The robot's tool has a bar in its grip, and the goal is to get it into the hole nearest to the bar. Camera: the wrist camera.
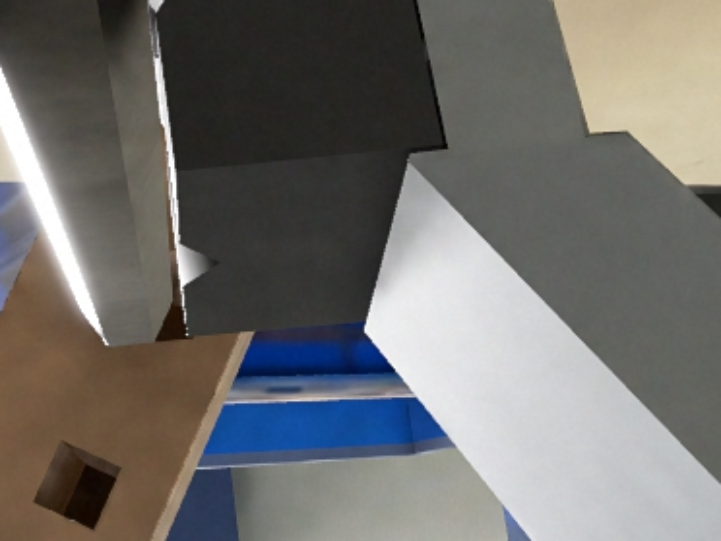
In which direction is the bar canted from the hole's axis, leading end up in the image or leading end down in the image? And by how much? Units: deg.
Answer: 0.8° up
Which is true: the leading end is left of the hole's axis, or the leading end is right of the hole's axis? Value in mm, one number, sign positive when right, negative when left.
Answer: -3
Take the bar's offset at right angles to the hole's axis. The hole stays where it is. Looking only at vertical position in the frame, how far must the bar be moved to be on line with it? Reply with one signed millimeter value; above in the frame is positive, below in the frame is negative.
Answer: +4 mm
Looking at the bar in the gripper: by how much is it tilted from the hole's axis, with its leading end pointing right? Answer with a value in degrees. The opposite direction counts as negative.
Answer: -0.6
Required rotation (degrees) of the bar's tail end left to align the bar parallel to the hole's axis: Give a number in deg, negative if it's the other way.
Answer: +0.6
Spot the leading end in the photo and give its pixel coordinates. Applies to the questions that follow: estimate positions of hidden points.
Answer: (127, 305)
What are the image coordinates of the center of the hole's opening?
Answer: (161, 296)
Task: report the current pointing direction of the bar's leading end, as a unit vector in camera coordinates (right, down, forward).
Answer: [0.04, 0.26, 0.97]
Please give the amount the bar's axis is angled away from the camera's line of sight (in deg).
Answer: 9.9
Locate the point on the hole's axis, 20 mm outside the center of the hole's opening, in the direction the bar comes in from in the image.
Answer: (155, 261)
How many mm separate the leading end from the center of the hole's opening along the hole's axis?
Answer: Unclear from nearly end-on: probably 7 to 26 mm. A side view would help.
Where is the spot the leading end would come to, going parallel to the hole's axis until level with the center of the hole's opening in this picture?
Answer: (133, 325)
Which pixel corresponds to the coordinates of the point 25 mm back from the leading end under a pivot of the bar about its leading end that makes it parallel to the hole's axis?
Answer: (113, 257)
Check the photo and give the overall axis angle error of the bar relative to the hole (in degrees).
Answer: 1.0
